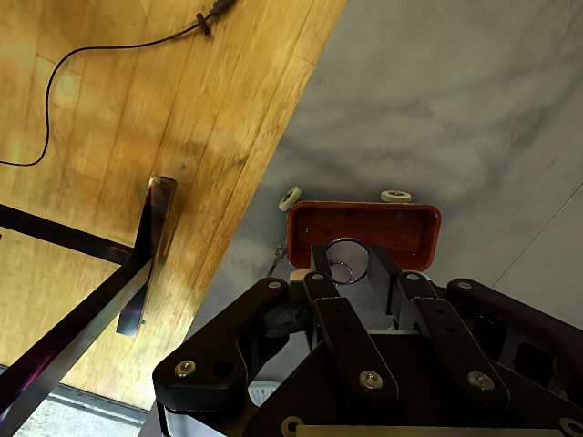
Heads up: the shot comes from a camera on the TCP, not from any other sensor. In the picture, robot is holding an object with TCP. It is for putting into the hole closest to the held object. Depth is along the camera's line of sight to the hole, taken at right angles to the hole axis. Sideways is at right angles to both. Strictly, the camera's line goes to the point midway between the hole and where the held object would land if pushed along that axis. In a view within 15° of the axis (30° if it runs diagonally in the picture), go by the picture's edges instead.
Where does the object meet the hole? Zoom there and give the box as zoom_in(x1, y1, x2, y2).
zoom_in(190, 80, 510, 400)
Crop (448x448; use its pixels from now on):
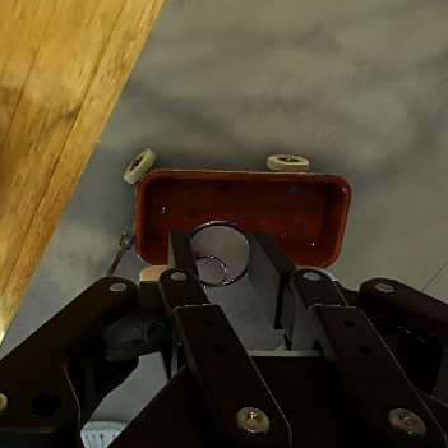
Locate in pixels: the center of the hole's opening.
(241, 223)
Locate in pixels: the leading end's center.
(214, 253)
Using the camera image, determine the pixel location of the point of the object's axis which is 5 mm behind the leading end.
(216, 259)
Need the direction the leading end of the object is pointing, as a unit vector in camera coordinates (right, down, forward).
[0.00, -0.38, 0.93]
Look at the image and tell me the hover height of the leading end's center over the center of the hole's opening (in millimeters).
27.9
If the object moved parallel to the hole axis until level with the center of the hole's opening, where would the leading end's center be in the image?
(205, 225)
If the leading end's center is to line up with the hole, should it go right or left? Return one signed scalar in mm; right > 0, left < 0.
16.2
